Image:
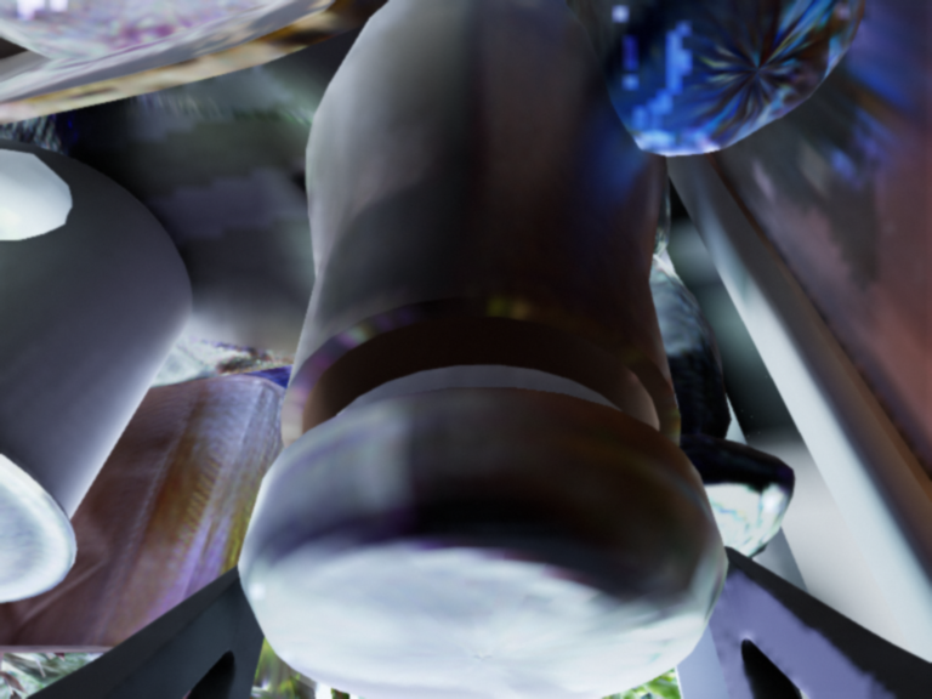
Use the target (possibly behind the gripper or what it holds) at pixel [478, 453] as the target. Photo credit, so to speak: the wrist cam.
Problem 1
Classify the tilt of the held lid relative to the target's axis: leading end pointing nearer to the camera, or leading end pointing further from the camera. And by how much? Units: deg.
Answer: 1° nearer

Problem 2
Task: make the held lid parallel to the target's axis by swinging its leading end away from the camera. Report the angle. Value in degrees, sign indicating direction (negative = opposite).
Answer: 1

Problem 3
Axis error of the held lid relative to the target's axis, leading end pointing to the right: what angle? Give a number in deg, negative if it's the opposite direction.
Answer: -1

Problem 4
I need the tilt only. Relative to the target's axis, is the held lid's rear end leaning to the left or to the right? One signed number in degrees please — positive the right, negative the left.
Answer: 1

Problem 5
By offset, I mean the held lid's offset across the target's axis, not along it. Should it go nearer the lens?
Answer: Yes

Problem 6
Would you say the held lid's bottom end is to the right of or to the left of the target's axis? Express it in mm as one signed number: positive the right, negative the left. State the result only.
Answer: 0

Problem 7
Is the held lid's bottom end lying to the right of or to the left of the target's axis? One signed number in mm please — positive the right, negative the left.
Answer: 0
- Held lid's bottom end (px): [479, 480]
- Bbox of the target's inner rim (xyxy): [302, 315, 658, 545]
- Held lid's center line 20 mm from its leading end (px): [481, 574]
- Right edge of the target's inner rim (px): [656, 456]
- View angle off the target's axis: 52°
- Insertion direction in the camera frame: [0.03, -0.67, 0.74]
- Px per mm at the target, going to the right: 4.9
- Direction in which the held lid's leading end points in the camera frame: [0.00, -0.68, 0.73]
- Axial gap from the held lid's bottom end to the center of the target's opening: 4 mm
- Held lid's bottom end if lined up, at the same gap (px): [478, 469]
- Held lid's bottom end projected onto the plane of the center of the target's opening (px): [480, 464]
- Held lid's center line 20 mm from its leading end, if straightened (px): [478, 573]
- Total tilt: 2°
